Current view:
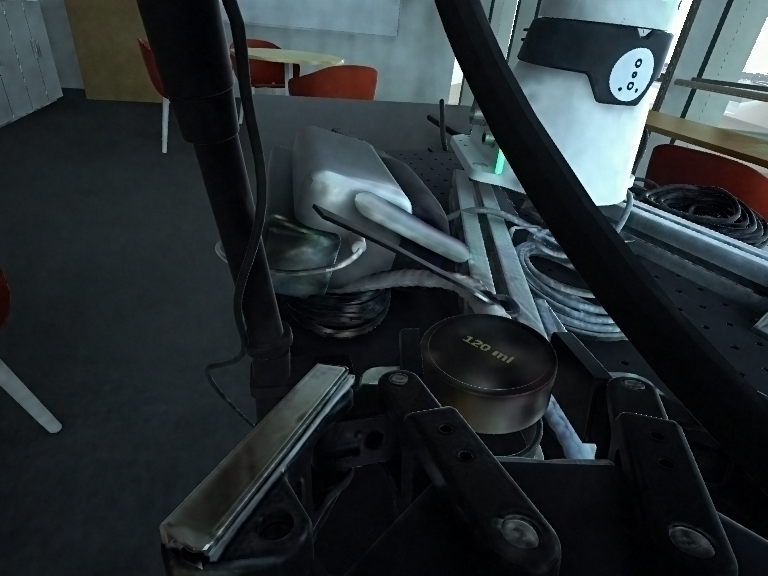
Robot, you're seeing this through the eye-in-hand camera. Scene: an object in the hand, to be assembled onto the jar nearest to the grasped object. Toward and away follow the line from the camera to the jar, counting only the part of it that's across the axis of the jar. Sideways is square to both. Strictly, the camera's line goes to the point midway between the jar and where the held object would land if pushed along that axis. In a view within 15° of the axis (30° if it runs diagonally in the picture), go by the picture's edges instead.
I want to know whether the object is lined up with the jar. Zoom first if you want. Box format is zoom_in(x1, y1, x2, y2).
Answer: zoom_in(380, 300, 640, 560)
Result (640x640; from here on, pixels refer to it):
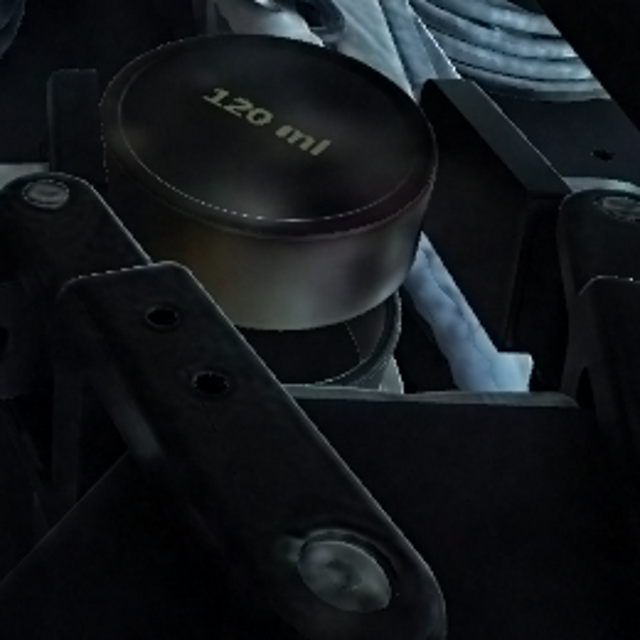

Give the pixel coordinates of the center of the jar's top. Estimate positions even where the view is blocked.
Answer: (258, 272)

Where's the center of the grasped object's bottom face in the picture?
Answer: (252, 209)

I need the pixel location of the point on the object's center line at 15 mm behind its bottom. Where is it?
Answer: (264, 128)

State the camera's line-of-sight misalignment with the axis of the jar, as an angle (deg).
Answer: 47 deg

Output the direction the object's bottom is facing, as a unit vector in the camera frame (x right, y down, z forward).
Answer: [-0.01, 0.88, 0.47]

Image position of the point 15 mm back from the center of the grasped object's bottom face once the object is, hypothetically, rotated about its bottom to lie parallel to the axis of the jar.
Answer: (273, 131)

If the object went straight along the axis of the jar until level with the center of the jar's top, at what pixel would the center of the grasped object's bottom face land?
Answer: (232, 279)

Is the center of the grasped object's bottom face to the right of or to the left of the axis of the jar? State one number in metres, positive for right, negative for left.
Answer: -0.0034

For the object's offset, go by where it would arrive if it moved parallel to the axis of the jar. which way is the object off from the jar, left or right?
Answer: left

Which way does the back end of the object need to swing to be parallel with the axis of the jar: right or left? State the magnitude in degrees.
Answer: right, 5 deg

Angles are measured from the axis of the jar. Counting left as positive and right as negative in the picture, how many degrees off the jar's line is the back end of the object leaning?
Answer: 5°

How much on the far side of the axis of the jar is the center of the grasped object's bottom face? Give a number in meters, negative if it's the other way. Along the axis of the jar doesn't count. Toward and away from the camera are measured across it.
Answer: -0.0033

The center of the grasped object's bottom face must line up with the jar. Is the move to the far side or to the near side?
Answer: far side
